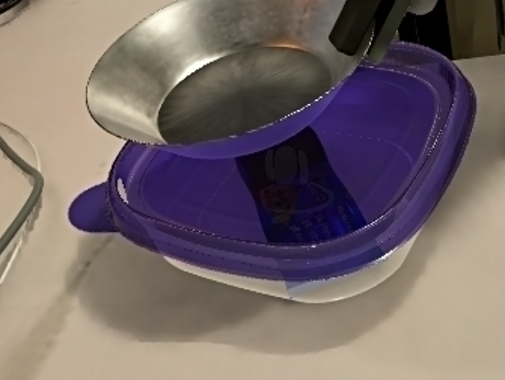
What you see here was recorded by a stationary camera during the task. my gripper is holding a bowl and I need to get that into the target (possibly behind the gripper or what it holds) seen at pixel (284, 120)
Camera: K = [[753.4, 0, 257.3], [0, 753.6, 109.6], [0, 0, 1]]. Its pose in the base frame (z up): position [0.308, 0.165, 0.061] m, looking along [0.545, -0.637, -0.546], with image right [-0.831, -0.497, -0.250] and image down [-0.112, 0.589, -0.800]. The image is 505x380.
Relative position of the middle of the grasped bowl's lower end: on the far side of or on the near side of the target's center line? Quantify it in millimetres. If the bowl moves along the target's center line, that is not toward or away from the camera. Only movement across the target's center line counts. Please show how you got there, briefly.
Leading end at [243, 98], target at [284, 120]
Gap along the axis ≈ 23.9 mm
Pushed straight in, it lands at [256, 138]
Its miss has a component of 8.6 px to the near side
Scale that way ≈ 1.16 px/mm
Offset = 8.6 / 1.16 = 7.4 mm
Final answer: 7.4 mm to the near side
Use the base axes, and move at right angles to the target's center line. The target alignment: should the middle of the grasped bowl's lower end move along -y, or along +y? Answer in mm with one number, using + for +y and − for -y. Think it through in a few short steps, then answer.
Move right ≈ 16.1 mm, along [-0.77, -0.64, 0.00]
Move to the far side ≈ 7.4 mm, along [0.64, -0.77, 0.00]
y: 16.1 × -0.64 + 7.4 × -0.77 = -16.0 mm
Final answer: -16.0
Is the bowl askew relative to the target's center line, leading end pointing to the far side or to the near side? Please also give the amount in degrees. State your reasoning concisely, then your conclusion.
If it were straight, the bowl would be seen about 58° from end-on
It's seen about 57° from end-on
Its top leans 58 - 57 = 1° to the near side, so its leading end points to the far side
Final answer: 1° to the far side
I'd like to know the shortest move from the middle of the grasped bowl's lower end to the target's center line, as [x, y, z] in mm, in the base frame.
[-7.5, -16.0, 0.0]
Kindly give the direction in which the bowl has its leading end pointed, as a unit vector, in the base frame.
[0.00, -0.03, -1.00]
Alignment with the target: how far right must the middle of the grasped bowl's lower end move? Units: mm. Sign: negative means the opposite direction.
+16.1
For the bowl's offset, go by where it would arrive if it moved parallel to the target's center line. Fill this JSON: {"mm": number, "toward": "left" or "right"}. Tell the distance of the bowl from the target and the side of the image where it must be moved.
{"mm": 16.1, "toward": "right"}
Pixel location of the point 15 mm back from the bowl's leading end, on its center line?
[234, 72]
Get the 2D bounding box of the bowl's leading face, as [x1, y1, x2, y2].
[154, 46, 335, 161]
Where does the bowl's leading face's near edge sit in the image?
[258, 154]
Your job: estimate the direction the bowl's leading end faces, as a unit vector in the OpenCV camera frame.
[0.26, 0.78, 0.56]
